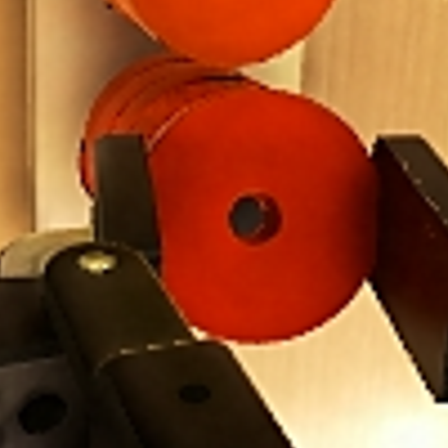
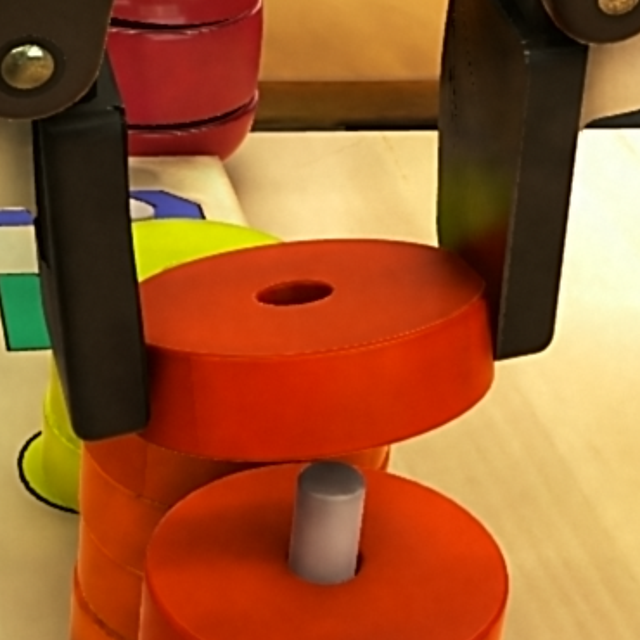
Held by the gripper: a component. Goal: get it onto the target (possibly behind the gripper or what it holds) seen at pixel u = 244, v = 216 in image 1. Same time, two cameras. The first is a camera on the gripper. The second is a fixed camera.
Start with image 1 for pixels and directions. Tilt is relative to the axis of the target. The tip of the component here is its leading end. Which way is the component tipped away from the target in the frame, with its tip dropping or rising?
dropping
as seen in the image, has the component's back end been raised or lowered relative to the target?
it's been raised.
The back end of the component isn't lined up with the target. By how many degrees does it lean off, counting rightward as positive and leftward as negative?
-6.9°
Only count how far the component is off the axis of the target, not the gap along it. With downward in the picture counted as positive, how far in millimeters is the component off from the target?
-3 mm
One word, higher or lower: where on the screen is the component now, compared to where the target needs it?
higher
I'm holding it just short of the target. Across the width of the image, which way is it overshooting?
To the left.
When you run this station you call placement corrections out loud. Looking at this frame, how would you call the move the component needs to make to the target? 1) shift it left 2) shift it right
2
